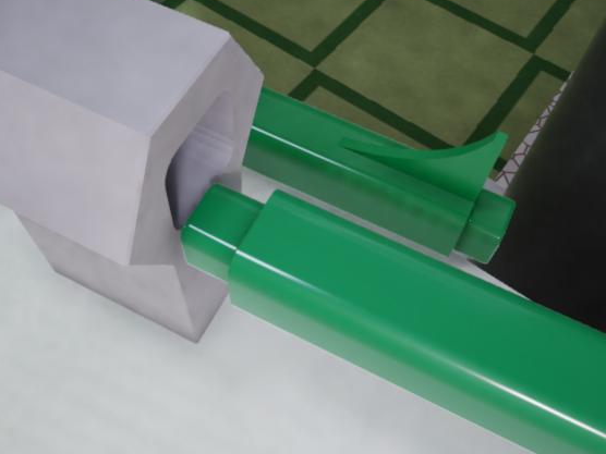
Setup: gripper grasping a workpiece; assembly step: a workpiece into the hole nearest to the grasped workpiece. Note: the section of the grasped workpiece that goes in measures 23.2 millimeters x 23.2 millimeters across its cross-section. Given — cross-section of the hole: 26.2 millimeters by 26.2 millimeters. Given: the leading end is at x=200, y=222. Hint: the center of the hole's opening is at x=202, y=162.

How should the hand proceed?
Shift the workpiece 12.2 mm up in the image and 8.3 mm towards the camera. Then slide it straight in.
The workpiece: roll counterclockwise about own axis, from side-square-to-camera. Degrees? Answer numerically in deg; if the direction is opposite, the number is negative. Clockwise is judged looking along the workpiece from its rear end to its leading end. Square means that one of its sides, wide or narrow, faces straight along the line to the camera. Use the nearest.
-24
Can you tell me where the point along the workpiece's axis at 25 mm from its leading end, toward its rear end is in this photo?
x=300, y=269
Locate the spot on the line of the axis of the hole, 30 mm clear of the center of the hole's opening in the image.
x=330, y=219
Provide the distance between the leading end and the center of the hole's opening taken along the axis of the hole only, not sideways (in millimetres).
2.3
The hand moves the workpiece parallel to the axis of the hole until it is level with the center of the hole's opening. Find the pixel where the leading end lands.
x=191, y=218
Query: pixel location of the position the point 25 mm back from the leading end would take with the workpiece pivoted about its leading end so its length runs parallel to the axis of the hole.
x=300, y=269
